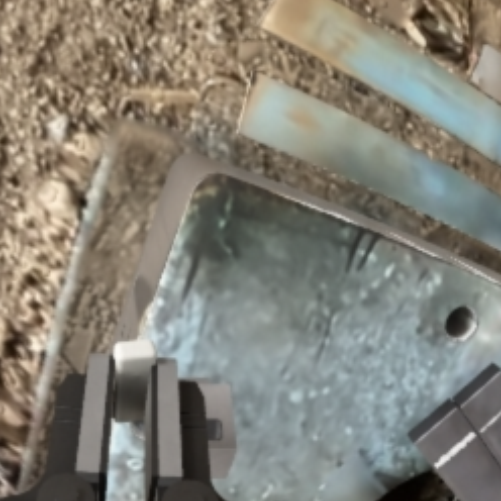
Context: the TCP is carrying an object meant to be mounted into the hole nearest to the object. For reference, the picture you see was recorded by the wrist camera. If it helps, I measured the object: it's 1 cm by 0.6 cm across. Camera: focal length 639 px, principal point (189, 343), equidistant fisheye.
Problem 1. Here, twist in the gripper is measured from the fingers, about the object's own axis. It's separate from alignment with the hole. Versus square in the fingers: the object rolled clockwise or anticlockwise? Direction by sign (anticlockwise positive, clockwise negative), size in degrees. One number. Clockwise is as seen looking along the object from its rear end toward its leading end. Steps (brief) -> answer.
Across its leading end, its midline runs from (112, 417) to (147, 412)
Square in the fingers, that would run from (111, 413) to (147, 416)
So it's rolled about 14° anticlockwise
Answer: 14

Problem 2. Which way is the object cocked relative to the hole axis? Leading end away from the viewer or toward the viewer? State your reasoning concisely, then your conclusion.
If it were straight, the object would be seen about 32° from end-on
It's seen about 36° from end-on
Its rear end leans 36 - 32 = 4° away from the viewer, so its leading end points toward the viewer
Answer: Toward

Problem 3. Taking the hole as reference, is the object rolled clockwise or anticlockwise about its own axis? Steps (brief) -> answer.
Across its leading end, its midline runs from (112, 417) to (147, 412)
Matched to the hole, that would run from (111, 414) to (147, 415)
So it's rolled about 12° anticlockwise
Answer: Anticlockwise

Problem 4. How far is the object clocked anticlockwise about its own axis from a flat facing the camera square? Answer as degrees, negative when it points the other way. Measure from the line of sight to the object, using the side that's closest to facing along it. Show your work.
Across its leading end, its midline runs from (112, 417) to (147, 412)
Square to the camera, that would run from (111, 413) to (147, 416)
So it's rolled about 17° anticlockwise
Answer: 17

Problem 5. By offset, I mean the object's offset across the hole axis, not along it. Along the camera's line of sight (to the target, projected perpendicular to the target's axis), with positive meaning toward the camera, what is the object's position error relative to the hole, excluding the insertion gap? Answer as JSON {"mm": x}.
{"mm": 6.6}

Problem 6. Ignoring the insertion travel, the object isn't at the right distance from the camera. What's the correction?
Move it farther from the camera.
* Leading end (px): (129, 414)
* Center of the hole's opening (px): (202, 429)
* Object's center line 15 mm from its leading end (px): (132, 380)
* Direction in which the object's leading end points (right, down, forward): [-0.13, 0.67, 0.73]
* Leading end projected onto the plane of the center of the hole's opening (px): (128, 436)
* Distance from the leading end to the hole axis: 22.2 mm
